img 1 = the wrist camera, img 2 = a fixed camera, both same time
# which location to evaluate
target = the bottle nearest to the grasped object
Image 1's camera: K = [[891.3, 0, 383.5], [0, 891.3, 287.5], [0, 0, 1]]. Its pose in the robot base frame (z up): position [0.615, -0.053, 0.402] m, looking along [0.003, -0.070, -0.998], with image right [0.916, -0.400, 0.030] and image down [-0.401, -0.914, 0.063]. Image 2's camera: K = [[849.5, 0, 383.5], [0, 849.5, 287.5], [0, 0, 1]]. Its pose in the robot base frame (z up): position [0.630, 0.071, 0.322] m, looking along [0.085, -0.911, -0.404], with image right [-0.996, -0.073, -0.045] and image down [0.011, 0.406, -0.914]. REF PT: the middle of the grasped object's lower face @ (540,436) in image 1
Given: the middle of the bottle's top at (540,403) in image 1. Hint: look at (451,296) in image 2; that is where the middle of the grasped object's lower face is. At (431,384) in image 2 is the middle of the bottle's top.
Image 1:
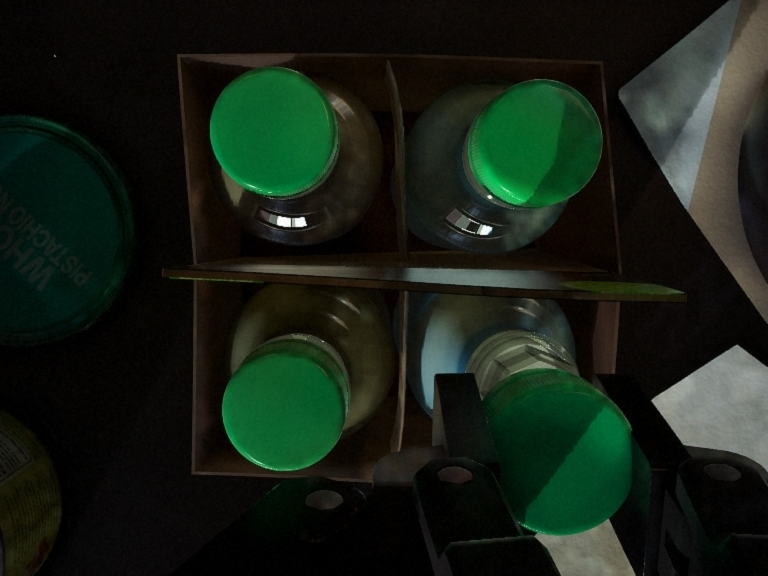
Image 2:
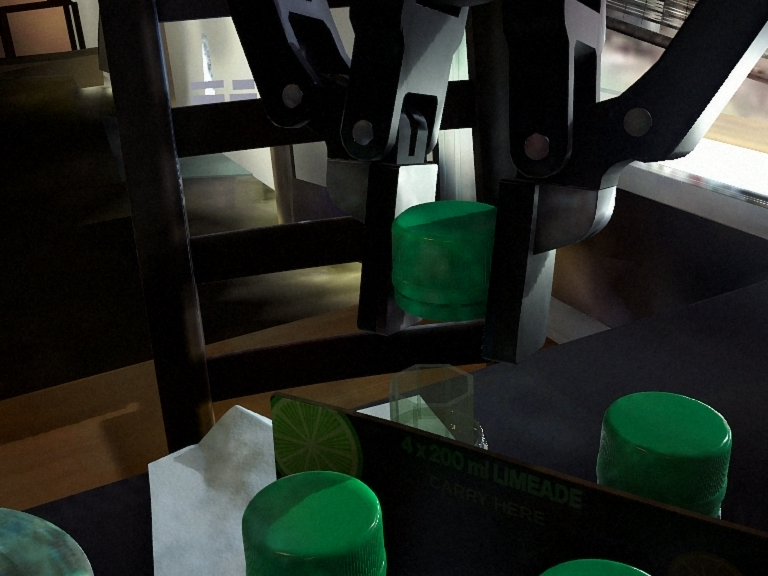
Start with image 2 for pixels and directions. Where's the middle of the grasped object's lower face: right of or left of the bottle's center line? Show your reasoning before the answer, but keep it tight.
Leading end at (451,296), bottle at (431,384)
Gap along the axis ≈ 22.6 mm
Pushed straight on, it lands at (452,385)
Its miss has a component of 21.1 px right
Scale that way ≈ 4.33 px/mm
Offset = 21.1 / 4.33 = 4.9 mm
Answer: right
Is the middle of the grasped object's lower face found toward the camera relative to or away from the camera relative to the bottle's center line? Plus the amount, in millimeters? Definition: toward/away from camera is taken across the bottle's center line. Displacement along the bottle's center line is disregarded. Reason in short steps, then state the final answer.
Image 2: leading end at (451,296), bottle at (431,384)
Image 1: leading end at (540,436), bottle at (540,403)
Let g be the gap along the axis, d the offset away from image 2's camera, and s the offset to the right in image 2
s ≈ 4.9 mm
In image 2 it looks 19.2 mm out along the axis: 0.86 g + 0.51 d - 0.01 s = 19.2
In image 1 it looks 4.0 mm out along the axis: 0.27 g + 0.89 d - 0.36 s = 4.0
Solving: g = 22.6 mm, d = -0.4 mm
Answer: toward, 0.4 mm
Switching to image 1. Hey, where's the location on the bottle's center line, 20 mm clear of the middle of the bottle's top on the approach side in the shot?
(562,424)
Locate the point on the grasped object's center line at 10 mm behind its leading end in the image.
(551,449)
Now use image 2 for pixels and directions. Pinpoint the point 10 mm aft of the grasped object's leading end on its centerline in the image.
(451,254)
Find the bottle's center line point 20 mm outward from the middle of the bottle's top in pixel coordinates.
(429,306)
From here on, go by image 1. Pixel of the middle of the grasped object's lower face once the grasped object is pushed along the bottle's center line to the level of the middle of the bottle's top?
(517,411)
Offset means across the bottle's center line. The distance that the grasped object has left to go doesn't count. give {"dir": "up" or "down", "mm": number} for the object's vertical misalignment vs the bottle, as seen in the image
{"dir": "down", "mm": 1.6}
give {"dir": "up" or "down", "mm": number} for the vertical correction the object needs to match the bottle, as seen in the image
{"dir": "up", "mm": 1.6}
